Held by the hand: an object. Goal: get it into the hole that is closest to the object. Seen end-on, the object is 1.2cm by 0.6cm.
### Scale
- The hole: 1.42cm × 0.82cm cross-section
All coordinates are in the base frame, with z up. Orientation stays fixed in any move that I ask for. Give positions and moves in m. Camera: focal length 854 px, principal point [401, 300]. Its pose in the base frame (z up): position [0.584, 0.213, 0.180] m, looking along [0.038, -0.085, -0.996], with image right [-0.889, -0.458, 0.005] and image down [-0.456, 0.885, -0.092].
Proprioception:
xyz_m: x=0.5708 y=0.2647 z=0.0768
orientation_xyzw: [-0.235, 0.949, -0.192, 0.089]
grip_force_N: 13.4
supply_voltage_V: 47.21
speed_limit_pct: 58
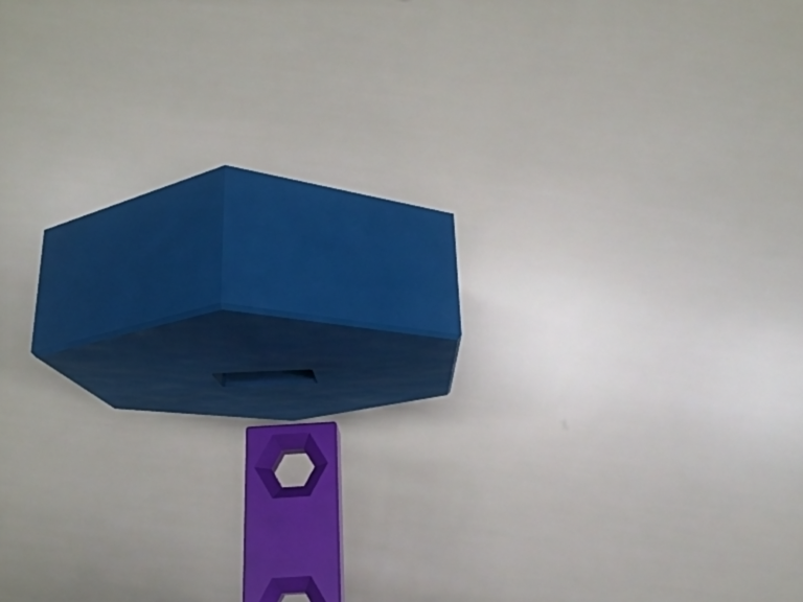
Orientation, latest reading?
[-0.235, 0.949, -0.192, 0.089]
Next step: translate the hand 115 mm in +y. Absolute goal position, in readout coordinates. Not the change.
x=0.5708 y=0.3797 z=0.0768
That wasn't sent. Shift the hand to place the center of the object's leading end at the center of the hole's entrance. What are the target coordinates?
x=0.5784 y=0.2609 z=0.0689
